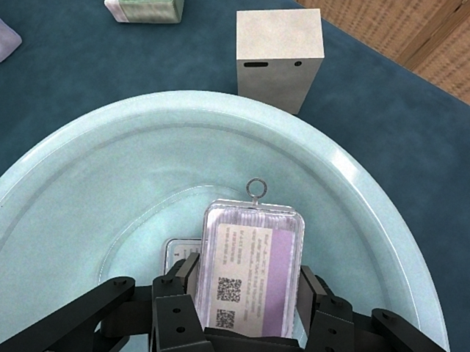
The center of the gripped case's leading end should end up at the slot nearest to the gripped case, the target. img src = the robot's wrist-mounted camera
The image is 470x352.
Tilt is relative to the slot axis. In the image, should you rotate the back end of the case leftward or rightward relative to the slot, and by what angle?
Rightward, 7°
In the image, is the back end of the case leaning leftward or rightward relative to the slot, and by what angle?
Leftward, 7°
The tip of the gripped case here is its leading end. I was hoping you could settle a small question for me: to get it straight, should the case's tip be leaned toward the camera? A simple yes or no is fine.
No
